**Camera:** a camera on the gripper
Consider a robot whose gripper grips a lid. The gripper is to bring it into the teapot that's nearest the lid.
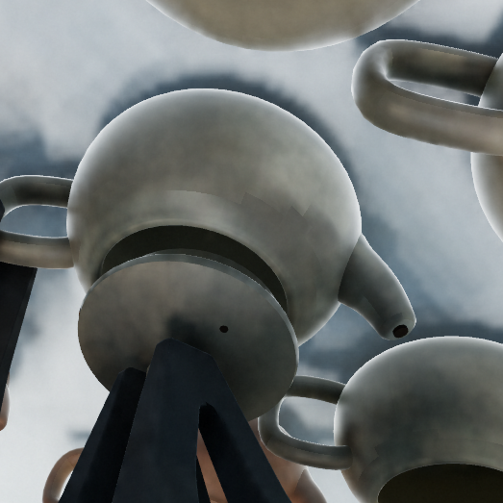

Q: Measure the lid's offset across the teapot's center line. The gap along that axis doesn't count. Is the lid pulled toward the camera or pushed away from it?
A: pushed
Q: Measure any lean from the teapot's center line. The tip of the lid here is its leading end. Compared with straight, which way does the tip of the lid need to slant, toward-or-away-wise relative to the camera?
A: Toward the camera
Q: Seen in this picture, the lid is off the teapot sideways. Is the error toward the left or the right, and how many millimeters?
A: Toward the right, 2.2 mm
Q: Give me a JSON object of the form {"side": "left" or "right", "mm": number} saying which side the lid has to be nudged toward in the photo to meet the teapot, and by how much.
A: {"side": "left", "mm": 2.2}
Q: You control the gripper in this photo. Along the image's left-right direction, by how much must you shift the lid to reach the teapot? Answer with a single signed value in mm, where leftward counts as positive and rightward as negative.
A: +2.2 mm
